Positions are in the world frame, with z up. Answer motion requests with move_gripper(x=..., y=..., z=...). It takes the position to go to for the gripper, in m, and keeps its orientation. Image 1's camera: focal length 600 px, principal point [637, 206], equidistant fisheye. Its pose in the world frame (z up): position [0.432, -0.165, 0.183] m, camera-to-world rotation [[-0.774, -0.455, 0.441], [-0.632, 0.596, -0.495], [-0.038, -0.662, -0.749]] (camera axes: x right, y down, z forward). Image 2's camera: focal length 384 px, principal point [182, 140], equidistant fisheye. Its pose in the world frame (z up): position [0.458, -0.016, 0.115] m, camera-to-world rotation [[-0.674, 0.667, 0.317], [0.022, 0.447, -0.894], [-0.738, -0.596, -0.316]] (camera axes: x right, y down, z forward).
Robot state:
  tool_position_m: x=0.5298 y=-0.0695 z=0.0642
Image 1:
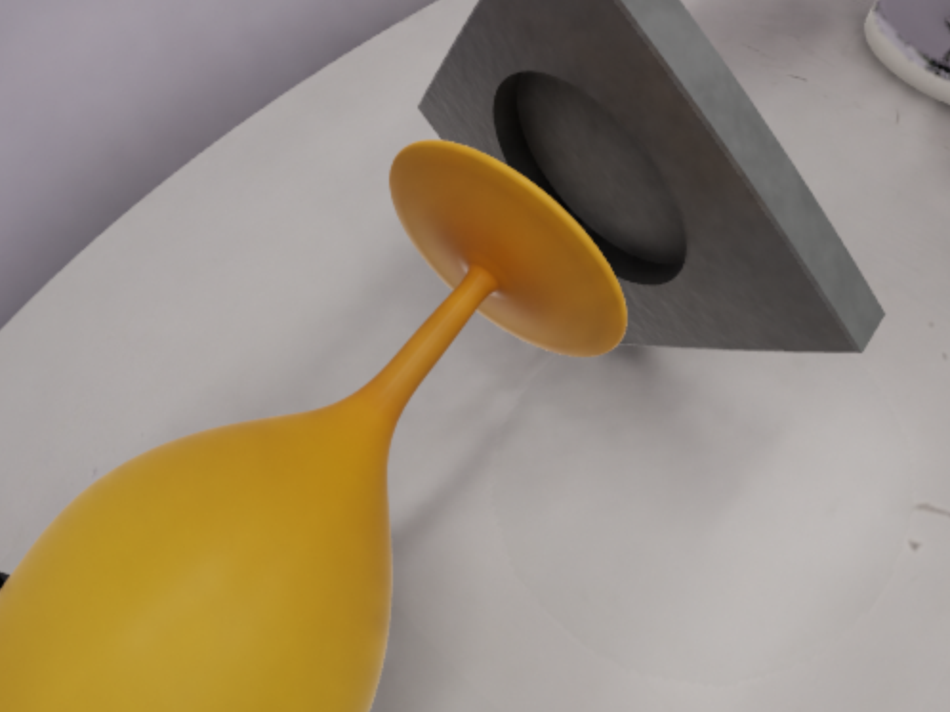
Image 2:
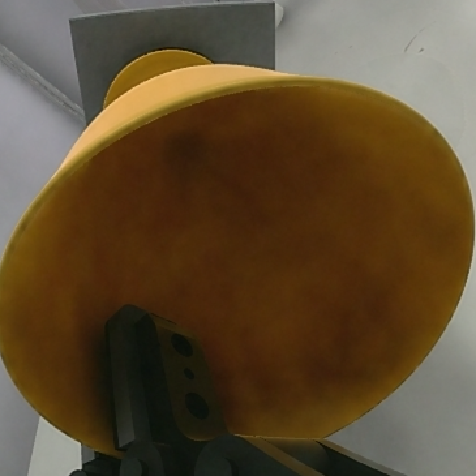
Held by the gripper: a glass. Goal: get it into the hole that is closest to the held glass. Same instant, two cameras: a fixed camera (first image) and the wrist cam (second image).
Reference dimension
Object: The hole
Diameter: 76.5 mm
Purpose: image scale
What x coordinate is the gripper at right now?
0.5298 m

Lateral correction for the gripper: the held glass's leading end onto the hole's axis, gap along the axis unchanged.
move_gripper(x=0.5334, y=-0.0695, z=0.0598)

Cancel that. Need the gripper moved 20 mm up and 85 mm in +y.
move_gripper(x=0.5298, y=0.0155, z=0.0842)
